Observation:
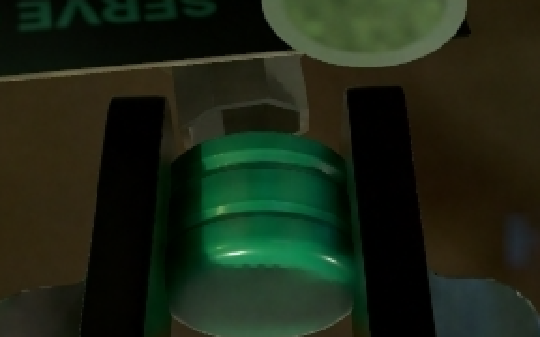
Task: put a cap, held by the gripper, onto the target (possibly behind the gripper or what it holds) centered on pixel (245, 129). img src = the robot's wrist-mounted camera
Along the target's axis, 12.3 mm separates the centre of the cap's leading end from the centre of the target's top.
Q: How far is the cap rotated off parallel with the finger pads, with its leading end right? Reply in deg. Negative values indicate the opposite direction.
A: 0
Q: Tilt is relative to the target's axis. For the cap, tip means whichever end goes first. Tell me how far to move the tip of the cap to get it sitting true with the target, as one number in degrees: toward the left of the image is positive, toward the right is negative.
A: 6°
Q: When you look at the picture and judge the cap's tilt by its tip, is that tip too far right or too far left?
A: The tip is too far right.
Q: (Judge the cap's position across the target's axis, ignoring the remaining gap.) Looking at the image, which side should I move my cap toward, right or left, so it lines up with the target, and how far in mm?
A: Left, 1 mm
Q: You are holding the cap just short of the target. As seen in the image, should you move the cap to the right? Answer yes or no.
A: No
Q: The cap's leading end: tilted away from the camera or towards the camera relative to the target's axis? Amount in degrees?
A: away, 13 degrees
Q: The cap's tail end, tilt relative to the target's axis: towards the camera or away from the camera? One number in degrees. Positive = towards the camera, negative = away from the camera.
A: 13
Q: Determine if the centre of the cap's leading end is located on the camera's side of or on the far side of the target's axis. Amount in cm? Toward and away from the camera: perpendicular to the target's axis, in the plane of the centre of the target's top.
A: camera's side, 0.9 cm
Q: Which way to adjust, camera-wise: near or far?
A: Far.
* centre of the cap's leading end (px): (258, 185)
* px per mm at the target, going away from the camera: 2.7
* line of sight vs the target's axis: 67 degrees
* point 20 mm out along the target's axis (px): (265, 261)
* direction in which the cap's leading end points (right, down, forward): [-0.02, -0.75, 0.66]
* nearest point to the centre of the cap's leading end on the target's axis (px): (257, 208)
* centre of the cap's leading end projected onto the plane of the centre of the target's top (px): (246, 102)
